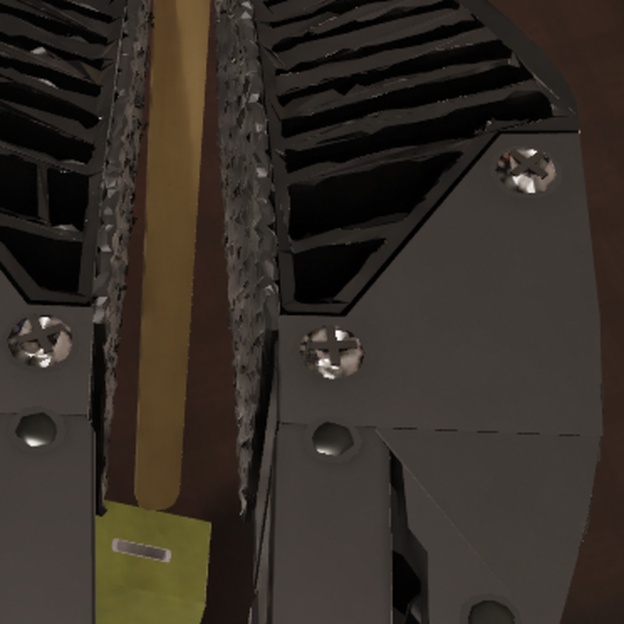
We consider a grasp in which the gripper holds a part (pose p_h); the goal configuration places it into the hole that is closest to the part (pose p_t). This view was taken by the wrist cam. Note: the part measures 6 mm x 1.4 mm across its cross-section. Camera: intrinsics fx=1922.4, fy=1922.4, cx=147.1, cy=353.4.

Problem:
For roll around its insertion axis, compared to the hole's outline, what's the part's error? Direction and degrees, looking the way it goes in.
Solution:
Counterclockwise 13.9°
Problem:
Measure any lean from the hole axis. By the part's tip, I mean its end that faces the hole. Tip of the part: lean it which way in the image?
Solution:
Left
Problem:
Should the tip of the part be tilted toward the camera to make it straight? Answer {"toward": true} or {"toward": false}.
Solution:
{"toward": true}
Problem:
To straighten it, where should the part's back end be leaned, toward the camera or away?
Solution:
It should be leaned away from the camera.
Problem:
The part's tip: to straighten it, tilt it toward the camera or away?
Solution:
Toward, by 9.7°.
